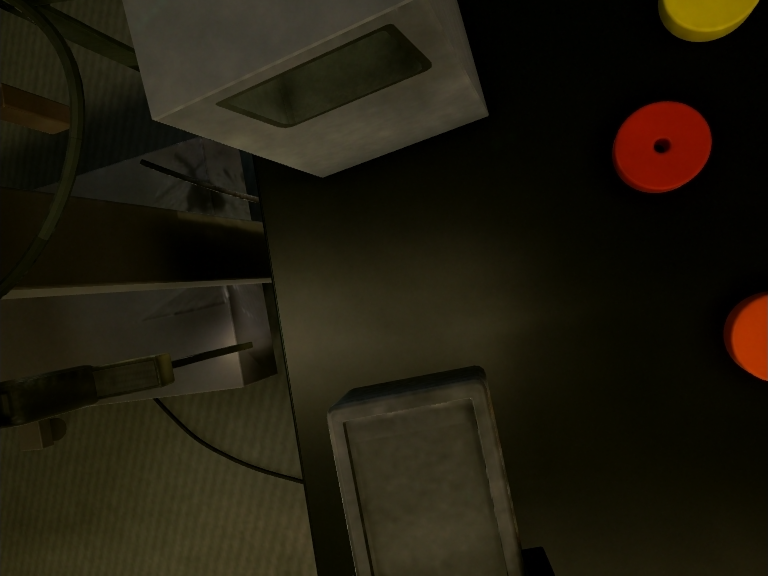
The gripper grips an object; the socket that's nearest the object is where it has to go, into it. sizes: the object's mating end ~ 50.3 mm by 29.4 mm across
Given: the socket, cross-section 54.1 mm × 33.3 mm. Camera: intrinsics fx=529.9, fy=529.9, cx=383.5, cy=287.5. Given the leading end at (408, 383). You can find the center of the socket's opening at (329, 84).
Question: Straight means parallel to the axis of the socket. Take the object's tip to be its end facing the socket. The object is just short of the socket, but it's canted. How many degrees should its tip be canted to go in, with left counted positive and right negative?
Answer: +3°
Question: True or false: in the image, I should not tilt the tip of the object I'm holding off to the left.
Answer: False
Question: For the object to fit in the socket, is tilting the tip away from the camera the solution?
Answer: Yes
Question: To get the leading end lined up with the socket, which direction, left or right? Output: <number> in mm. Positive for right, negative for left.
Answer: 0.0
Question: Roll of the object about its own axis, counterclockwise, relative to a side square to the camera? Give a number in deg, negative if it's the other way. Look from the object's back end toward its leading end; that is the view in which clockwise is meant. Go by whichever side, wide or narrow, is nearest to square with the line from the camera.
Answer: 5
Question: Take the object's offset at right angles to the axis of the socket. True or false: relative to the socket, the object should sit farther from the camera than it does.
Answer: False
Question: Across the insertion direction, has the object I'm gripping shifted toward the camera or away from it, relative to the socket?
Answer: It has shifted away from the camera.
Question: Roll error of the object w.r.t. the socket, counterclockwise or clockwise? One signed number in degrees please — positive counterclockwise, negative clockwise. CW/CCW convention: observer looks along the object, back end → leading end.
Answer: -14
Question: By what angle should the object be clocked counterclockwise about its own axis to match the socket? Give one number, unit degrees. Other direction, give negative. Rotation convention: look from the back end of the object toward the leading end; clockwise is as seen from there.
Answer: 14
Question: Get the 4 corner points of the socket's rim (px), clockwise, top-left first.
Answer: (226, 101), (391, 26), (423, 69), (283, 128)
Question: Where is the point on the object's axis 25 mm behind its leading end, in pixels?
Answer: (424, 460)
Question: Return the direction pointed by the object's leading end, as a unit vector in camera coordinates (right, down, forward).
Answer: [-0.20, -0.98, 0.01]
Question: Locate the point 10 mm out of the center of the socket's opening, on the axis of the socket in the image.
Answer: (337, 115)
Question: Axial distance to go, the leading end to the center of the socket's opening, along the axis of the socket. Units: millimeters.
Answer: 96.2 mm
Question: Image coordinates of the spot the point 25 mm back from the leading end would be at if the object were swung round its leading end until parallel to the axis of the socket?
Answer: (429, 460)
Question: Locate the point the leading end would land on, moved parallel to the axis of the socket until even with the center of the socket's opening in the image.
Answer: (332, 96)
